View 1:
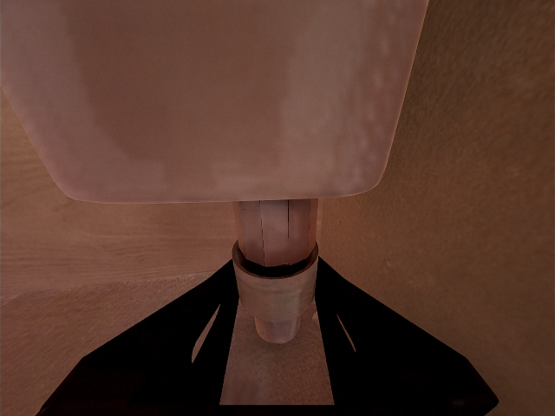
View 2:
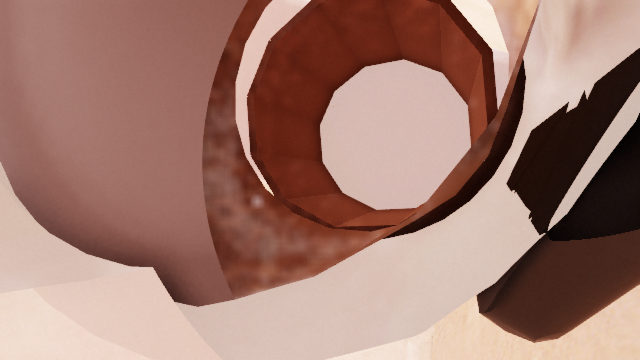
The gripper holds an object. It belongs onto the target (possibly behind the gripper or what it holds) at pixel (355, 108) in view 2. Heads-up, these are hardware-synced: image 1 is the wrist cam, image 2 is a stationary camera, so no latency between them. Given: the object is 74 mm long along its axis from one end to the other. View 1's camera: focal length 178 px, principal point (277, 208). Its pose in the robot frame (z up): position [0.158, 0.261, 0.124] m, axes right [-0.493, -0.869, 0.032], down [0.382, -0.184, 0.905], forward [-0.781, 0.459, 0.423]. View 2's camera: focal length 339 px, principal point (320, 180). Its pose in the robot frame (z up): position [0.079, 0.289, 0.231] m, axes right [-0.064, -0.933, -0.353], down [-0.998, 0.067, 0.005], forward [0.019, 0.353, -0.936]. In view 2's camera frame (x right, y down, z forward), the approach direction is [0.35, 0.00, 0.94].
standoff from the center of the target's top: 2.0 mm
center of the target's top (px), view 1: (276, 240)
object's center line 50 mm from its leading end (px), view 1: (277, 305)
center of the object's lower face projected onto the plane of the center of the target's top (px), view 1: (275, 242)
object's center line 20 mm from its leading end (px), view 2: (289, 49)
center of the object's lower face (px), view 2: (351, 92)
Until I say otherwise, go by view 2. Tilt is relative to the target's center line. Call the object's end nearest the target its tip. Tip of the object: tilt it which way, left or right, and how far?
2° to the left
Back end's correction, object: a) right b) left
a
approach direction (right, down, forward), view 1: [-0.03, -0.91, -0.42]
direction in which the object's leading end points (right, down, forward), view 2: [0.38, -0.04, 0.92]
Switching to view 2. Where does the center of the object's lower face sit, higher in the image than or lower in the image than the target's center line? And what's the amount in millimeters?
higher, 2.0 mm
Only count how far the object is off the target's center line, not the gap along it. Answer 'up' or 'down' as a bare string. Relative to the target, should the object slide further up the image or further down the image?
down
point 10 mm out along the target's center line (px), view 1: (277, 255)
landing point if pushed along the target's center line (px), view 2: (355, 95)
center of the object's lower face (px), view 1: (275, 245)
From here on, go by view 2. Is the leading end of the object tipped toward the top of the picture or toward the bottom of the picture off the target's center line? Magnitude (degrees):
up, 2°
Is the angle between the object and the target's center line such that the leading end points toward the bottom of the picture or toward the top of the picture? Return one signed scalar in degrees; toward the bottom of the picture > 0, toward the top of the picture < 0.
-2
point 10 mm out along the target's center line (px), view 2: (335, 93)
